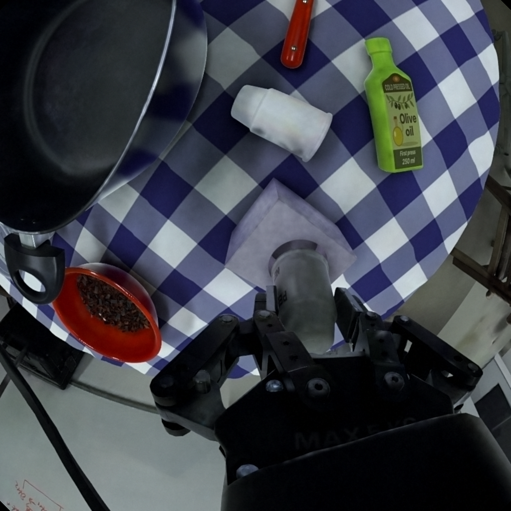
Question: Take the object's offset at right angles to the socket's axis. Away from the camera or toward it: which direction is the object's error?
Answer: Away from the camera.

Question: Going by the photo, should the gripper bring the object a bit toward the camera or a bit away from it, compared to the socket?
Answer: A bit toward the camera, 4.4 mm.

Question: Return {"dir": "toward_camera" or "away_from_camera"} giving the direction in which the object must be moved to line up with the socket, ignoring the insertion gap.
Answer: {"dir": "toward_camera"}

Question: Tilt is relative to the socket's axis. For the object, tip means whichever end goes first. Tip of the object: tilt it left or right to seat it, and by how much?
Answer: Left by 2.6°

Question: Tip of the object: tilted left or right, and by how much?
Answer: Right by 2.6°

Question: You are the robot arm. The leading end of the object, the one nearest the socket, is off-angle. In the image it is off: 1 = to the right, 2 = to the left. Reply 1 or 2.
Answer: 1

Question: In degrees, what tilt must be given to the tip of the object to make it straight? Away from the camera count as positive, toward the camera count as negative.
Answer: +2.4°

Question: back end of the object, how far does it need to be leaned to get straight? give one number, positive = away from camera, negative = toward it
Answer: -2.4°

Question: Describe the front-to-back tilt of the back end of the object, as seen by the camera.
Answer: Leaning away from the camera
